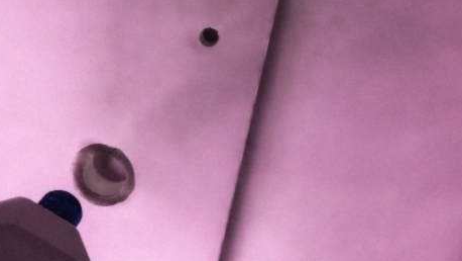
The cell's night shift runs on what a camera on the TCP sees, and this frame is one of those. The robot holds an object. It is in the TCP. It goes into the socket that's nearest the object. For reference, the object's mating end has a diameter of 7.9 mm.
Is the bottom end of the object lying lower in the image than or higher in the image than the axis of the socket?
lower
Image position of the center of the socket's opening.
[103, 176]
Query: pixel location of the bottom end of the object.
[61, 210]
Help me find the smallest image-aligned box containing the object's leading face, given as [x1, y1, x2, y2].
[39, 189, 82, 230]
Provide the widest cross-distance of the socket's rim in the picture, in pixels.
44 px
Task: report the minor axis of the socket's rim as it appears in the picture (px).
41 px
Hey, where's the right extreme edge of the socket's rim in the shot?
[125, 178]
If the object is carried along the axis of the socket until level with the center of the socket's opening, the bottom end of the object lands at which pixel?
[86, 177]
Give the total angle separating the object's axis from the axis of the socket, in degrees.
1 deg
